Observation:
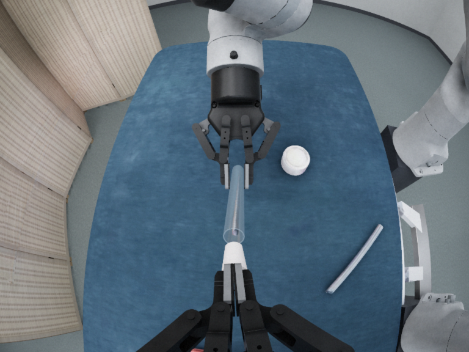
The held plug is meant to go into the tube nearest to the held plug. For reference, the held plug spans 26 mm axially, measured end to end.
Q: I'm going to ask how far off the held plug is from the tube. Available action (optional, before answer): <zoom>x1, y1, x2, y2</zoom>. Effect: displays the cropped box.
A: <zoom>160, 200, 260, 300</zoom>
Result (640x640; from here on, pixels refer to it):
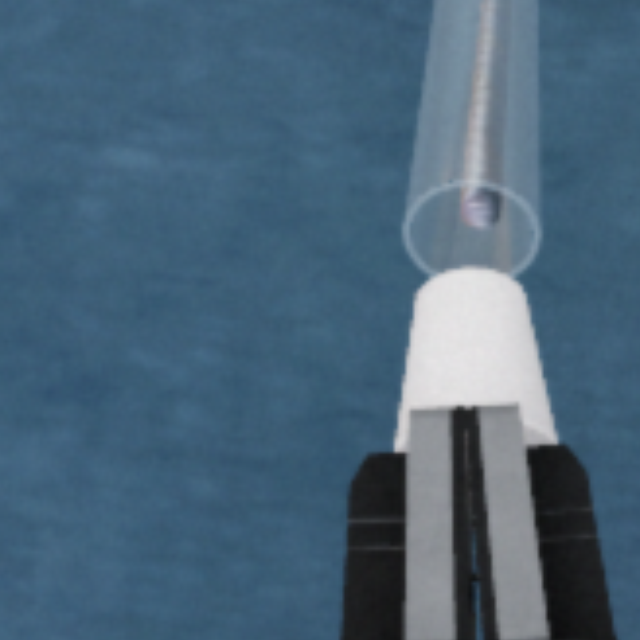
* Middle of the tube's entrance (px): (471, 237)
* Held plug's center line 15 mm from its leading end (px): (473, 387)
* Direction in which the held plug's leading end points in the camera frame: [-0.03, -0.58, 0.82]
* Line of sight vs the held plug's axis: 55 degrees
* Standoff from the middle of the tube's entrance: 19.2 mm
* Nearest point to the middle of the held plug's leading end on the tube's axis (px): (467, 318)
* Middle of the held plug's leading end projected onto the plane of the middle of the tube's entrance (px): (474, 216)
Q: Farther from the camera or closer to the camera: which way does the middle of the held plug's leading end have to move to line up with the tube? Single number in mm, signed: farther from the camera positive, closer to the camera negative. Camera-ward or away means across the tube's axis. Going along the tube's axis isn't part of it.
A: 4.1
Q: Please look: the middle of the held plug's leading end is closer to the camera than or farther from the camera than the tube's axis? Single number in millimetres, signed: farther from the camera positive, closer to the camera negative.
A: -4.1
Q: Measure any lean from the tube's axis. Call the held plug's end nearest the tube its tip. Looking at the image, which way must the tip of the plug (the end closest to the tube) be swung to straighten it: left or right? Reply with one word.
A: right
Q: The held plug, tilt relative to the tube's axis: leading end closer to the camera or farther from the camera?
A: Closer
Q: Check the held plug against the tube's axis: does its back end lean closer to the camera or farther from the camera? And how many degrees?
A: Farther, 14 degrees
